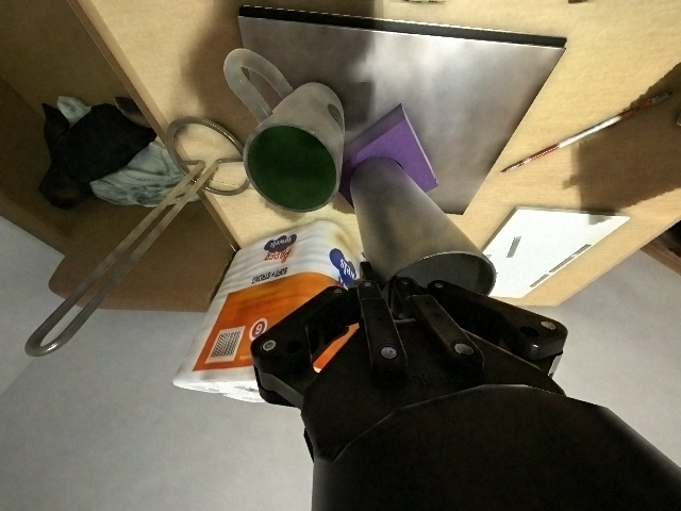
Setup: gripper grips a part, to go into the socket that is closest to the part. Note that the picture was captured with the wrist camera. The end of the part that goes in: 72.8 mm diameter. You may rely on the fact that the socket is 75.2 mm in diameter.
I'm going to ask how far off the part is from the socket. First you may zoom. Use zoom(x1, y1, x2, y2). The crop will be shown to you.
zoom(150, 40, 450, 340)
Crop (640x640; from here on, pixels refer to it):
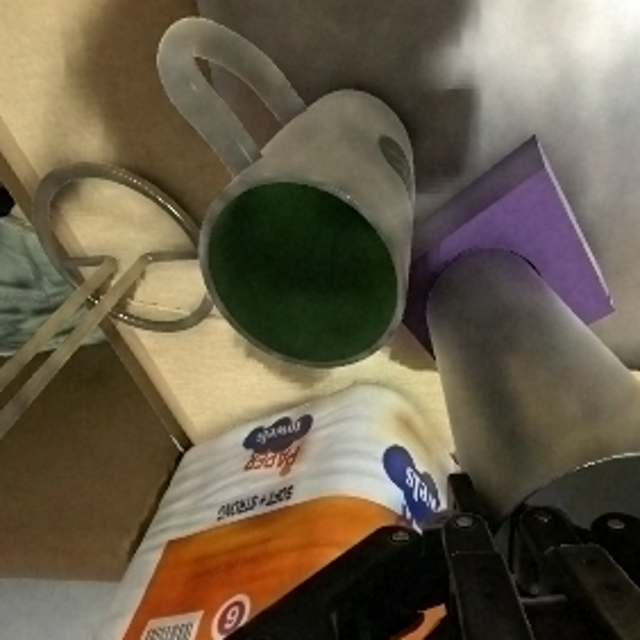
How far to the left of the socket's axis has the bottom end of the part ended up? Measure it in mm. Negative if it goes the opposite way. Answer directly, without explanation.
2.0
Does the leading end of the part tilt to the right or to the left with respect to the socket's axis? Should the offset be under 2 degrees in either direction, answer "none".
left
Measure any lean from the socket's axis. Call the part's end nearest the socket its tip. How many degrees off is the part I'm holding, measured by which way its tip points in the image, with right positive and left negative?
-10°
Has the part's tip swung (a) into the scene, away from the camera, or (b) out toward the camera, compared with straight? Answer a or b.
a
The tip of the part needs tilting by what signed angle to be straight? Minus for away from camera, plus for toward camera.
+8°
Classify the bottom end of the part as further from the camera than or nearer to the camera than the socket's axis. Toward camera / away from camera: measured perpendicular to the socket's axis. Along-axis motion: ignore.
nearer
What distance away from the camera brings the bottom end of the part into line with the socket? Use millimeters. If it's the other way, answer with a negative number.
5.2
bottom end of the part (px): [482, 308]
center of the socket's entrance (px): [485, 305]
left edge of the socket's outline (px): [428, 312]
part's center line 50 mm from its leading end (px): [501, 344]
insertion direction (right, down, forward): [0.07, -0.77, 0.64]
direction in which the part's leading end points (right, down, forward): [-0.08, -0.64, 0.76]
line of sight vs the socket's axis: 32 degrees
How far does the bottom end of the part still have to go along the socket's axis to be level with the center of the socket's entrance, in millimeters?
Can't tell exactly from this far: roughly 0 to 30 mm. A closer look would help.
